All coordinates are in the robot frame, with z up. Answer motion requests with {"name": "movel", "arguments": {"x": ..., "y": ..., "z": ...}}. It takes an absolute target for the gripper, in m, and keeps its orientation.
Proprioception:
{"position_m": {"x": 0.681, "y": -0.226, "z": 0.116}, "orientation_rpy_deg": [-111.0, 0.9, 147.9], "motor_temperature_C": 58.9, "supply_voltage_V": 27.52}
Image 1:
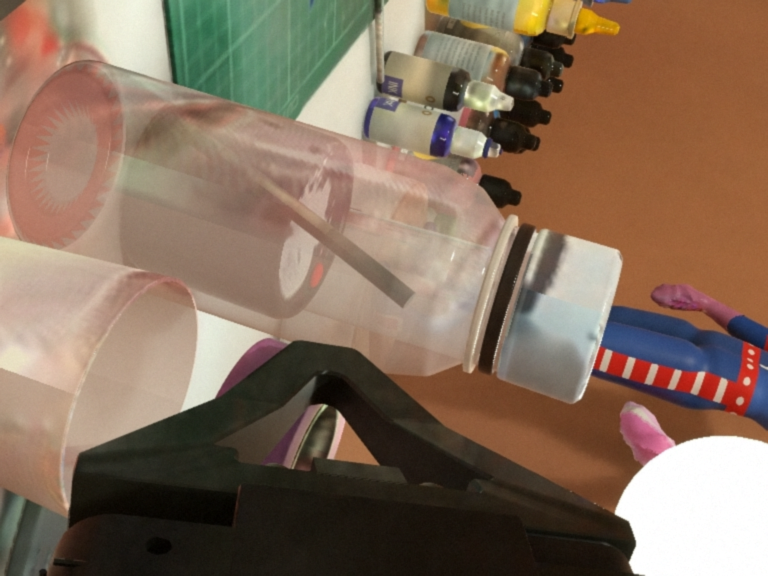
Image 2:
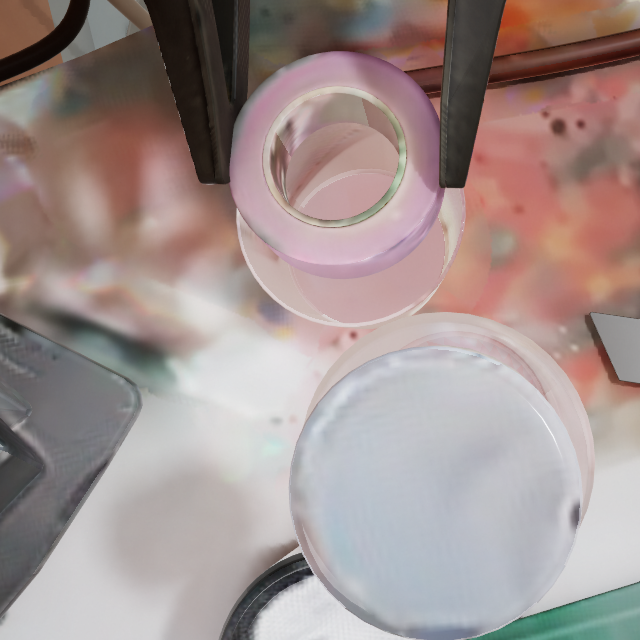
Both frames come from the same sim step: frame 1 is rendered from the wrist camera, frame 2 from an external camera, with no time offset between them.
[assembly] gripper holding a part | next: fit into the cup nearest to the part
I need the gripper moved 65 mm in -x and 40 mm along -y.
{"name": "movel", "arguments": {"x": 0.616, "y": -0.266, "z": 0.116}}
